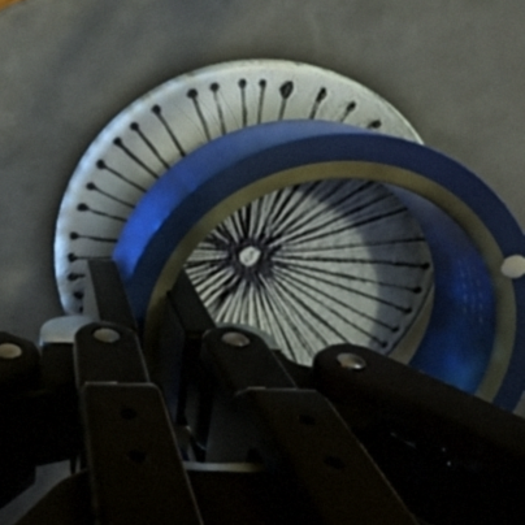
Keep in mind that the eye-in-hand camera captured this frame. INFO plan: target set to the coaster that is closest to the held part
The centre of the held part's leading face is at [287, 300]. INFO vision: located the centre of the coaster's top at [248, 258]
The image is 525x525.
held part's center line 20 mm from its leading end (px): [319, 332]
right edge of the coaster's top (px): [446, 260]

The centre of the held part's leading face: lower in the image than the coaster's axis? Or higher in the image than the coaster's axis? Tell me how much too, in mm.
lower, 8.0 mm
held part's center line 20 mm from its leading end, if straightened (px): [316, 340]
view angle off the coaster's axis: 28°
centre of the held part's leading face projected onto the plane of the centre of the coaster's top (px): [276, 285]

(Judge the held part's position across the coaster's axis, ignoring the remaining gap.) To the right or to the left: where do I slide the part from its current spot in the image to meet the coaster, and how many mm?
To the left, 8.1 mm

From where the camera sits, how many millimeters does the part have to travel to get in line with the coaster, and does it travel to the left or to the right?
8.1 mm, to the left

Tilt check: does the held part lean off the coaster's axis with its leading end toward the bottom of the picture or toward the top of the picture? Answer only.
down

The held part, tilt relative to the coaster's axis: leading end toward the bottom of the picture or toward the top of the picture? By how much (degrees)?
down, 6°
